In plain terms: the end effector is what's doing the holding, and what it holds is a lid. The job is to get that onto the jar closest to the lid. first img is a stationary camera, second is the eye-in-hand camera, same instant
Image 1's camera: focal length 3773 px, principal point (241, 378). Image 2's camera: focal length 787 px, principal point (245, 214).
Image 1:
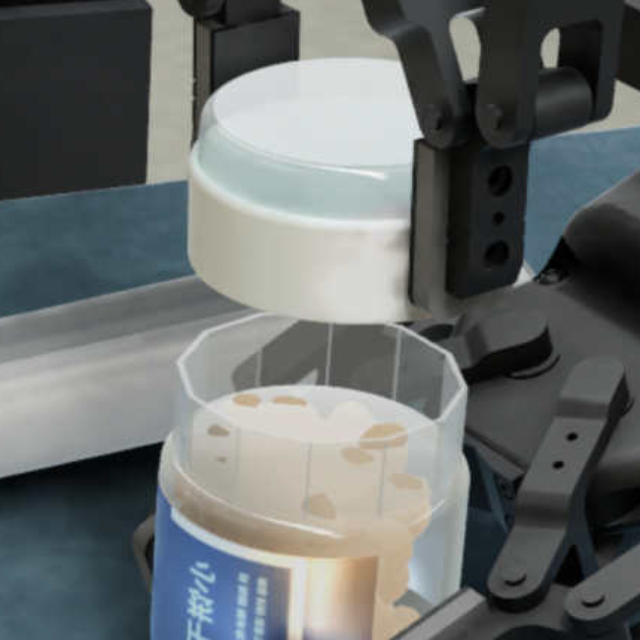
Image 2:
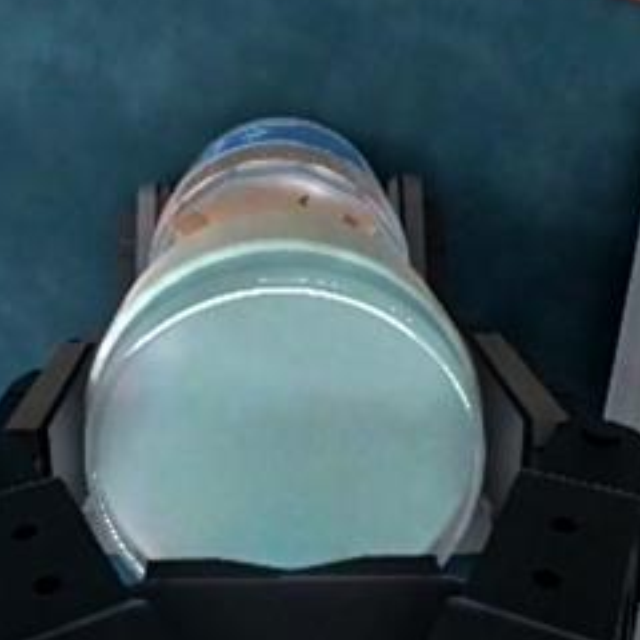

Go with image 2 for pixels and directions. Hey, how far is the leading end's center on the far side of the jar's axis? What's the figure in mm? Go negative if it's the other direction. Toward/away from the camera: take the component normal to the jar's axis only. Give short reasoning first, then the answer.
Image 2: leading end at (279, 380), jar at (277, 304)
Image 1: leading end at (351, 254), jar at (320, 373)
Let g be the gap along the axis, d the offset away from image 2's camera, and s the offset to the right in image 2
s ≈ 0.4 mm
In image 2 it looks 14.7 mm out along the axis: 0.34 g + 0.94 d = 14.7
In image 1 it looks 24.9 mm out along the axis: 0.89 g + 0.27 d + 0.36 s = 24.9
Solving: g = 25.9 mm, d = 6.3 mm
Answer: 6.3
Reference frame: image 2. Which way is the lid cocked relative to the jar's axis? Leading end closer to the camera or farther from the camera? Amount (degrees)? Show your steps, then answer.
Leading end at (279, 380)
30 mm back along its center line: (283, 460)
If it were straight, that would be at (278, 463)
The difference has a component of 2.9 px closer to the camera
At about 5.71 px/mm, that's 2.9 / 5.71 = 0.5 mm
Its tail end leans asin(0.5 / 30) = 1° that way, so its leading end points farther from the camera
Answer: farther, 1°
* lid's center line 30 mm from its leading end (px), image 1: (355, 120)
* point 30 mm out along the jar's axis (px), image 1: (328, 243)
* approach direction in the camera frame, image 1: [-0.04, 0.89, 0.46]
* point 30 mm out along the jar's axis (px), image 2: (277, 359)
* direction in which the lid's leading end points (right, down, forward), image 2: [0.02, -0.21, 0.98]
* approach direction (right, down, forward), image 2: [0.04, -0.23, 0.97]
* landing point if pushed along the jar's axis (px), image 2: (279, 331)
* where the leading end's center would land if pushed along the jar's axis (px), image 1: (344, 365)
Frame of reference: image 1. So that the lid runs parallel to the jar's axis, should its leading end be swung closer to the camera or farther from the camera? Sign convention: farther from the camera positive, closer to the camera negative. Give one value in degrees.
1
